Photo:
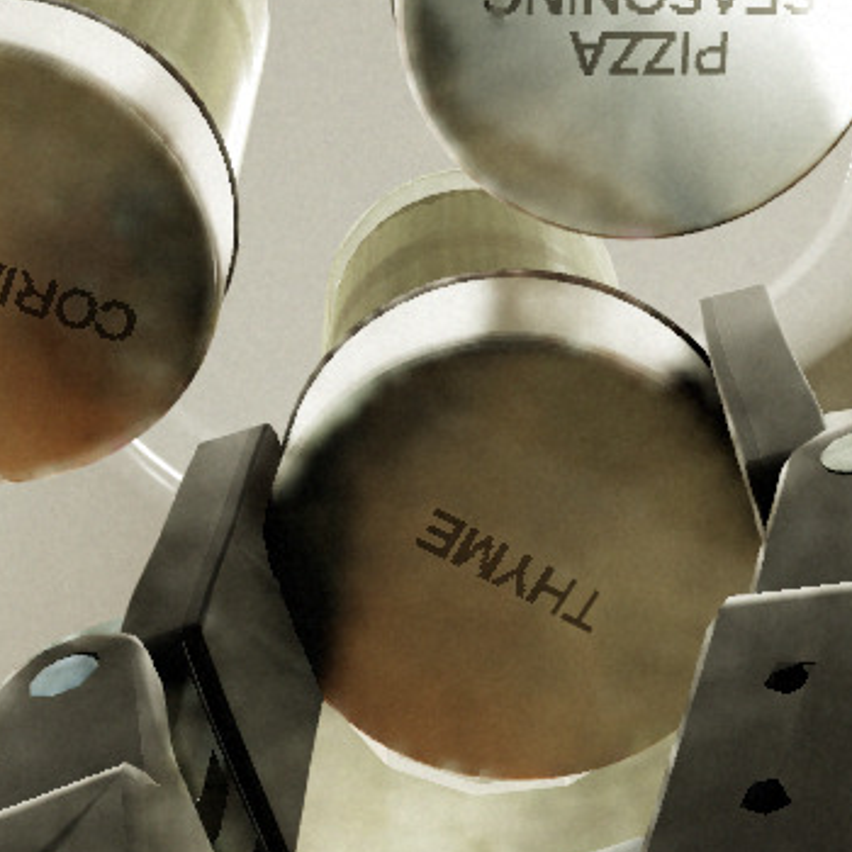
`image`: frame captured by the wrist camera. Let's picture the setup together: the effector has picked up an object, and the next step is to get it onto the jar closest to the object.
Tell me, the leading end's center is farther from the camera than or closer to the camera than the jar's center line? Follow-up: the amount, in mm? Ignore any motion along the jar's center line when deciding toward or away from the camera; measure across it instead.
closer, 20.6 mm

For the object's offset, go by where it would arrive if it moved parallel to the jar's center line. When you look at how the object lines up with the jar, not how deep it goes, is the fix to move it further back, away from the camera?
Yes

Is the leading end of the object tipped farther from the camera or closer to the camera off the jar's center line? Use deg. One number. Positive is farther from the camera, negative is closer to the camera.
4

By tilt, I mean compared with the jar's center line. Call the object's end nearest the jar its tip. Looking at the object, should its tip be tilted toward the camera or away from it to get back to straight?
toward
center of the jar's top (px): (507, 643)
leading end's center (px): (517, 491)
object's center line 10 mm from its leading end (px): (515, 544)
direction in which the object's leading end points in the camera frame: [0.02, -0.29, 0.96]
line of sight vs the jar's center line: 36°
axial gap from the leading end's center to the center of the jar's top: 5.3 mm
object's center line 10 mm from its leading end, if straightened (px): (525, 550)
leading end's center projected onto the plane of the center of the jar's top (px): (513, 462)
